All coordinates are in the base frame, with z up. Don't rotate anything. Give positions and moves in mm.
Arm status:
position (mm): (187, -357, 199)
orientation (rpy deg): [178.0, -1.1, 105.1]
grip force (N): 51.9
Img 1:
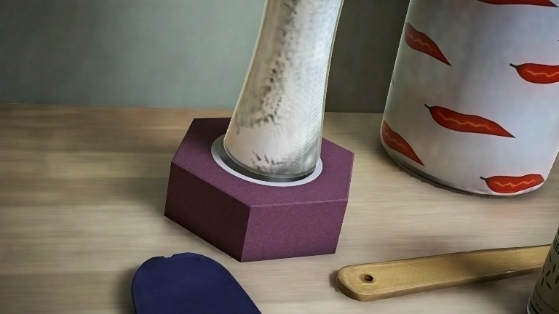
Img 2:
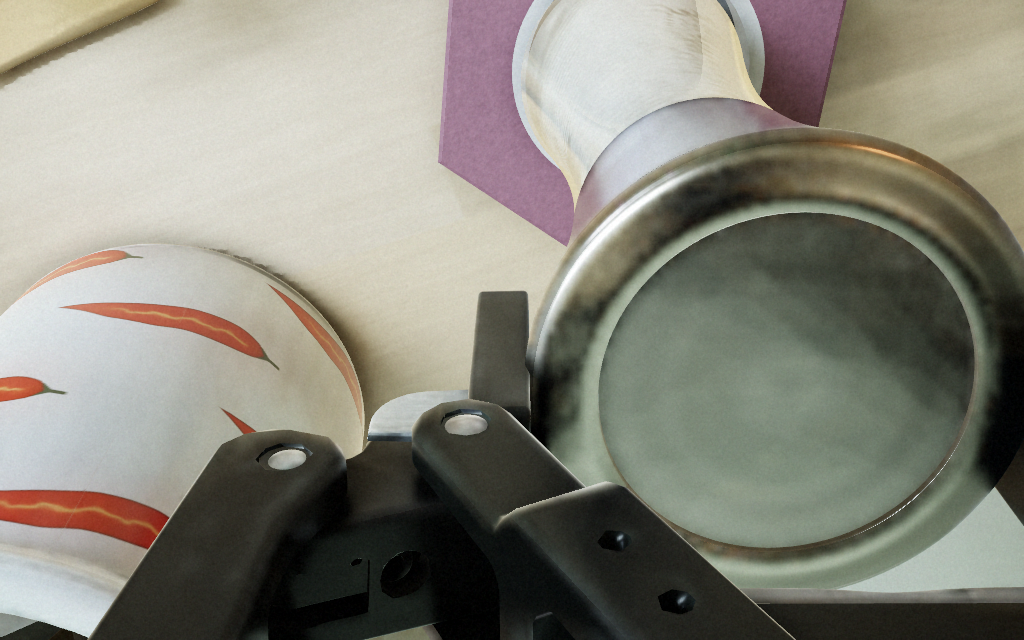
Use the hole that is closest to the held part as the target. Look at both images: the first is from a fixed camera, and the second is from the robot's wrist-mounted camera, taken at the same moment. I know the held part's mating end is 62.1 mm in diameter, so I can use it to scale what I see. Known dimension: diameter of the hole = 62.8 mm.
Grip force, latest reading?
51.9 N
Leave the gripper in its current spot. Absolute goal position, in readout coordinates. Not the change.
(187, -357, 199)
